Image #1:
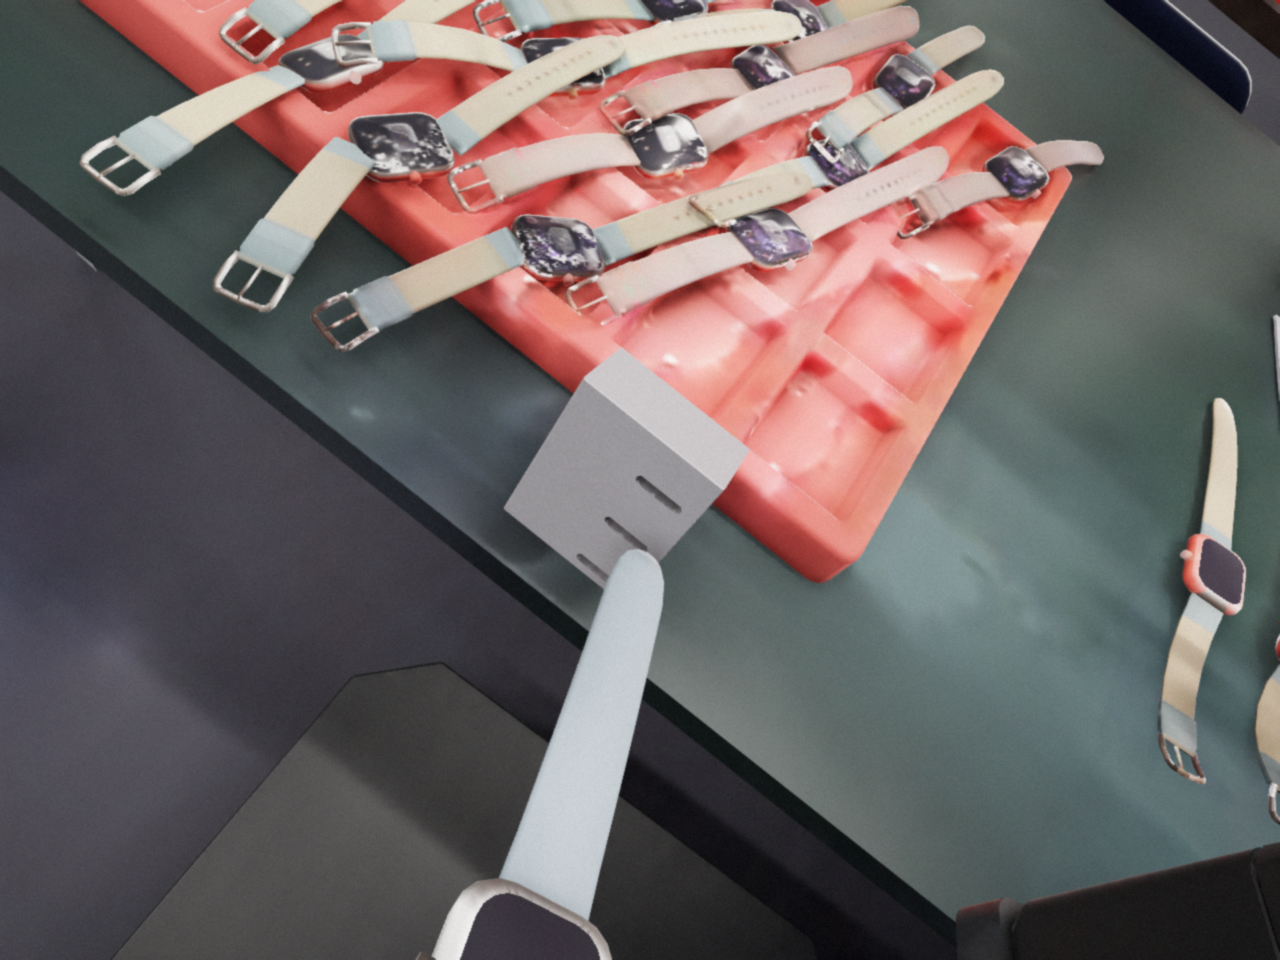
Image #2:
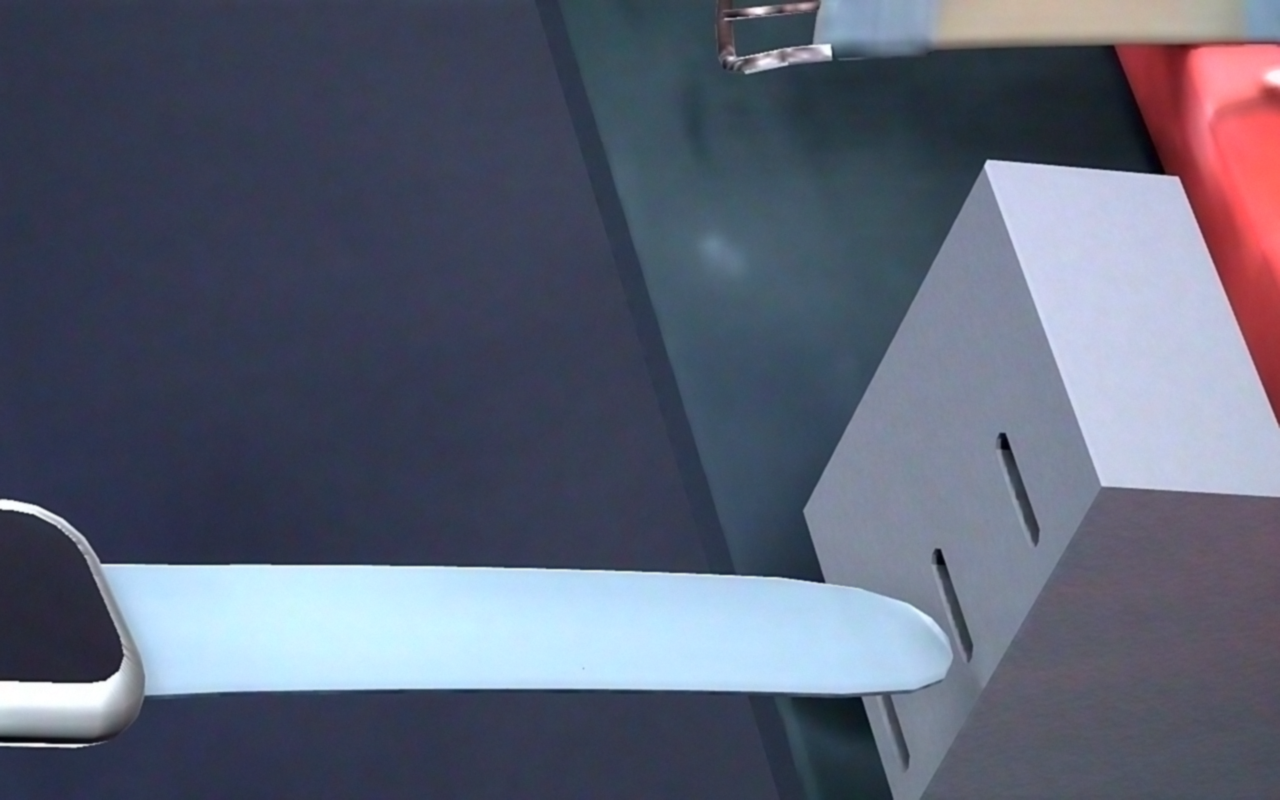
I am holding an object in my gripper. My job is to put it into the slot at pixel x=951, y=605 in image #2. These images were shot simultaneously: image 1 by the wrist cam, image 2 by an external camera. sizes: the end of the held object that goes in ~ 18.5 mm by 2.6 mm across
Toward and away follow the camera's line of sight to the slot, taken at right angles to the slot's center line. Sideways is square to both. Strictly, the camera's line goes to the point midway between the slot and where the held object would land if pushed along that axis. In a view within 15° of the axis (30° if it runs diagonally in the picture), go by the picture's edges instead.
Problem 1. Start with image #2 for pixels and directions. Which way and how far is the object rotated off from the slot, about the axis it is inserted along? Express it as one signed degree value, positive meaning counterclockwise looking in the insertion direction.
+2°
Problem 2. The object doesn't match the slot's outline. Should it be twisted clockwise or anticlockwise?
clockwise
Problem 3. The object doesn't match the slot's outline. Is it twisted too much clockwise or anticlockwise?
anticlockwise
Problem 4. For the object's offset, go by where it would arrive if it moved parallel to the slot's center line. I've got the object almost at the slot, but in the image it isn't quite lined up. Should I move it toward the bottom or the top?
top
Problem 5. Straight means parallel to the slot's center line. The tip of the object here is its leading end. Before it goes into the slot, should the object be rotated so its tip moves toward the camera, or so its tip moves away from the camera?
It should be rotated so its tip moves toward the camera.
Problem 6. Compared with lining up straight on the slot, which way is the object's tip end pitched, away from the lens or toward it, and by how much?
Away from the lens, 15°
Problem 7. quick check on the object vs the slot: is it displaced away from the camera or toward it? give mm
toward the camera, 9.2 mm
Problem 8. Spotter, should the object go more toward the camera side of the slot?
No
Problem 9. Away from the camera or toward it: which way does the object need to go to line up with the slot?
away
